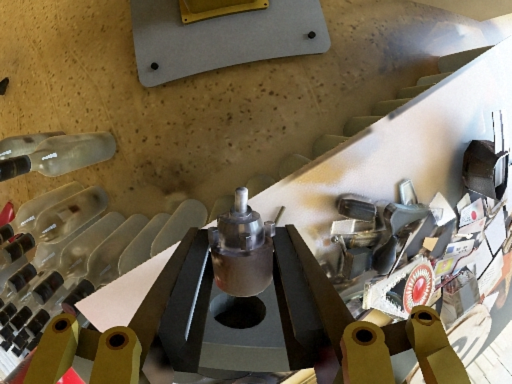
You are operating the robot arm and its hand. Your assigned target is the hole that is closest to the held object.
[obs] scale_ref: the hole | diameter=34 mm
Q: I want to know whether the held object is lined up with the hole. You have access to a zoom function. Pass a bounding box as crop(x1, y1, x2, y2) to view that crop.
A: crop(80, 104, 360, 384)
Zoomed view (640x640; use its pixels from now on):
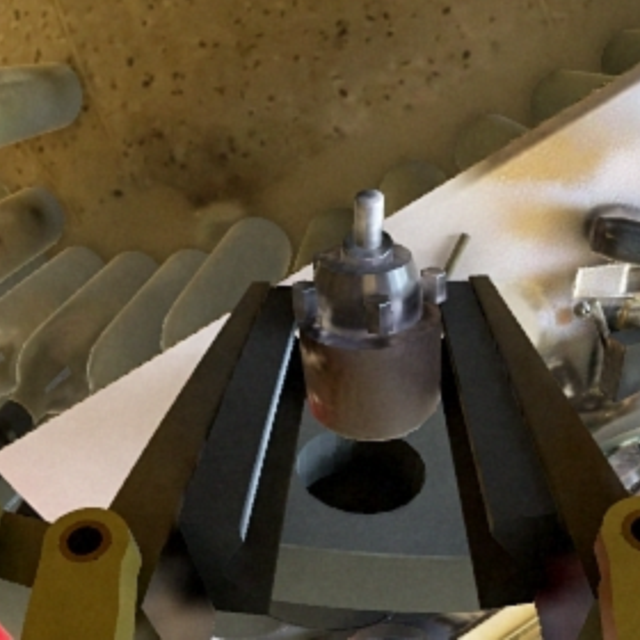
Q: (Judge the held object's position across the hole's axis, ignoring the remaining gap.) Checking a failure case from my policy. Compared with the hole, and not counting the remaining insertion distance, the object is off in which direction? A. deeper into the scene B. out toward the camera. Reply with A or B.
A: B
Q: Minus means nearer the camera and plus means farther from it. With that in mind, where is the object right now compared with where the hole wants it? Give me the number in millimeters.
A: -9.4 mm
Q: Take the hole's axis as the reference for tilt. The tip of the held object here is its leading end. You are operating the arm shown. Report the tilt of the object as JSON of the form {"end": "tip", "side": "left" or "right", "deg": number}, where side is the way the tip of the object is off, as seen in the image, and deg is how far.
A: {"end": "tip", "side": "right", "deg": 8}
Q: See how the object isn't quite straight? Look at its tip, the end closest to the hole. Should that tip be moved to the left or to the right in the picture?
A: Left
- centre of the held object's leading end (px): (374, 403)
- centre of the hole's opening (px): (361, 467)
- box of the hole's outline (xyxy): [296, 427, 426, 514]
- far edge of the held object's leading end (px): (377, 368)
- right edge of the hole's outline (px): (426, 473)
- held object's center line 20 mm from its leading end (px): (369, 325)
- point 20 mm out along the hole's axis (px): (367, 409)
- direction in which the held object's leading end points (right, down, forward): [0.03, 0.96, 0.28]
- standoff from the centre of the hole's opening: 29.1 mm
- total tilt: 8°
